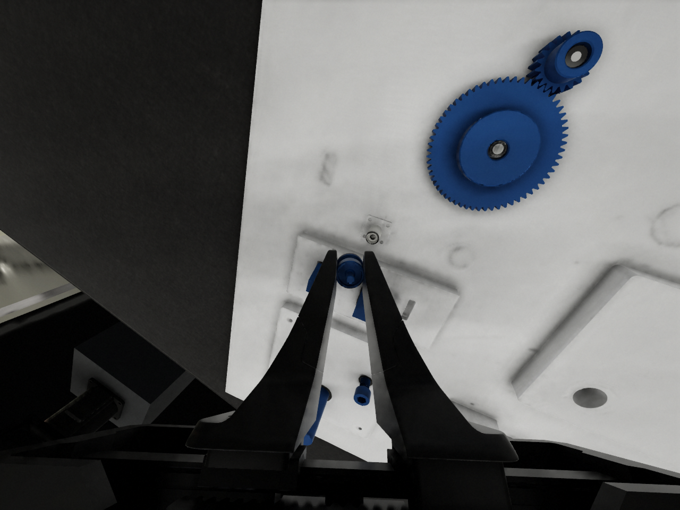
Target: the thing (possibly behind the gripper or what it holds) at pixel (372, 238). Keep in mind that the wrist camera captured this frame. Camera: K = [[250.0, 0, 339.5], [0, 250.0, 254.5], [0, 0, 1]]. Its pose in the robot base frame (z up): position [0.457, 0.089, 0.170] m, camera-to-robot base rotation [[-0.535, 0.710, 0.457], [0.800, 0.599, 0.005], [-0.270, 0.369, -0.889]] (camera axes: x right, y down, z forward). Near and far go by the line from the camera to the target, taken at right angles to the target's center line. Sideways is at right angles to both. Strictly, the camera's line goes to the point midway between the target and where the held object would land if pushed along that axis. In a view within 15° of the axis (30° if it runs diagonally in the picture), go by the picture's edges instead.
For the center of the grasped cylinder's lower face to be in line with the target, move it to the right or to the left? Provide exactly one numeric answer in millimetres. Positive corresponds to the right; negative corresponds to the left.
+4

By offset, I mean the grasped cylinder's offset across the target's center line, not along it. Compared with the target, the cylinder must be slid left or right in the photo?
Right

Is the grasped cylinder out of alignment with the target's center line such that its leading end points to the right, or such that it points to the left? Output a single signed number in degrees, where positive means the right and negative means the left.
-8

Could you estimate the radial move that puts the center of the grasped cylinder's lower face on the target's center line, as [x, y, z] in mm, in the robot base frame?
[-8.0, 2.2, 0.0]

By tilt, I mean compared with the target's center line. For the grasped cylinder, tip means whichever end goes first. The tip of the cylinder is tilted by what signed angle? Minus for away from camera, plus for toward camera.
-15°

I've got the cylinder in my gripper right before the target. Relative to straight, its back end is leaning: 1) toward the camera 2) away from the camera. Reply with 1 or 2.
1

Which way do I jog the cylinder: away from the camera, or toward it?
toward

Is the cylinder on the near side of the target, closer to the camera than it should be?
No

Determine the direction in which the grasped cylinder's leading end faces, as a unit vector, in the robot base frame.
[0.28, -0.10, -0.95]

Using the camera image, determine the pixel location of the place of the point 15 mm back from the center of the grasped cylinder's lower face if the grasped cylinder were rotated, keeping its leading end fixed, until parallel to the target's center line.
[341, 280]

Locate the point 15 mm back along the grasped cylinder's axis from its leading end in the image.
[350, 275]

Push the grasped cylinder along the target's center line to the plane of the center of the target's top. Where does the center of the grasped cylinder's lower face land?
[361, 245]

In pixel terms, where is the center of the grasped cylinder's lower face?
[349, 266]

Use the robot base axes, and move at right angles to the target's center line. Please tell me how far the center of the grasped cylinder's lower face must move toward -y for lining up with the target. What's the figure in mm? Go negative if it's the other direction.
-2

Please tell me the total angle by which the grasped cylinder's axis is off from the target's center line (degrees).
18
